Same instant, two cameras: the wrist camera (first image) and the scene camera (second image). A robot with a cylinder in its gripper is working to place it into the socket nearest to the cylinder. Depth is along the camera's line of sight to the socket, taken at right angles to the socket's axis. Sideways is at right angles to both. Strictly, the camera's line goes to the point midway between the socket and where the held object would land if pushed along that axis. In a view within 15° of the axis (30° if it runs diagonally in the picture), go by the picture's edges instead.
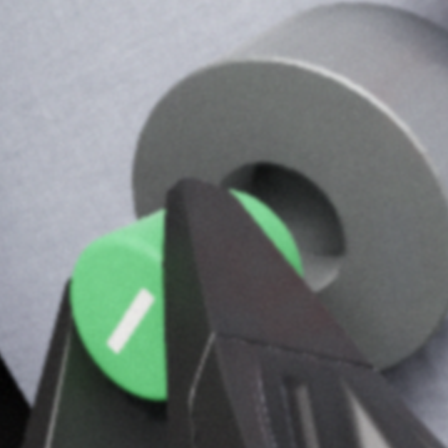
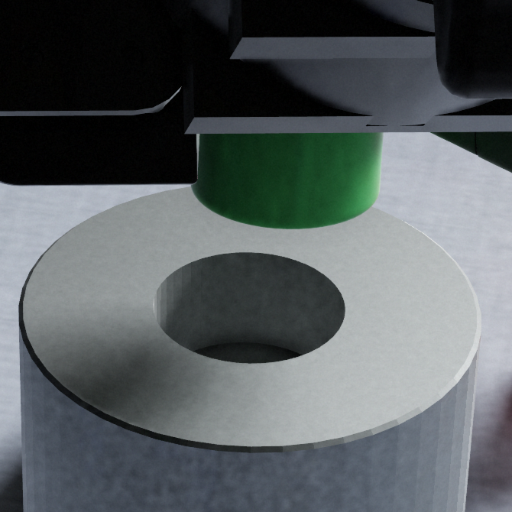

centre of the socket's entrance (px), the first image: (274, 230)
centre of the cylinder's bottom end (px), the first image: (236, 263)
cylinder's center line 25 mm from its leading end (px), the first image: (147, 312)
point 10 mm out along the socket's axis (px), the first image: (249, 253)
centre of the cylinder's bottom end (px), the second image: (284, 192)
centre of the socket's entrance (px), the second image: (249, 306)
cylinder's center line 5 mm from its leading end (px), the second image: (285, 162)
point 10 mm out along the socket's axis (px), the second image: (250, 252)
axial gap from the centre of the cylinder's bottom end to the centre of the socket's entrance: 20 mm
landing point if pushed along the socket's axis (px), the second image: (279, 302)
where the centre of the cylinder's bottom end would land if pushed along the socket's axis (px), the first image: (288, 216)
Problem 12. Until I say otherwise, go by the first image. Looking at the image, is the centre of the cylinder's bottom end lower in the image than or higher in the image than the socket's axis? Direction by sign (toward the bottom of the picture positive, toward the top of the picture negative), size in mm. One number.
0
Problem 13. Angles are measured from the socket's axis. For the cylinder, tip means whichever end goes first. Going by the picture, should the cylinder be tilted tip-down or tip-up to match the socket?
tip-up
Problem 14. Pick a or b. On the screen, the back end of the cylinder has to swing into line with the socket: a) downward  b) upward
a
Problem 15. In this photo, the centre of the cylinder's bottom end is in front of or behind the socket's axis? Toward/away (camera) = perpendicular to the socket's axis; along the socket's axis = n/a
in front
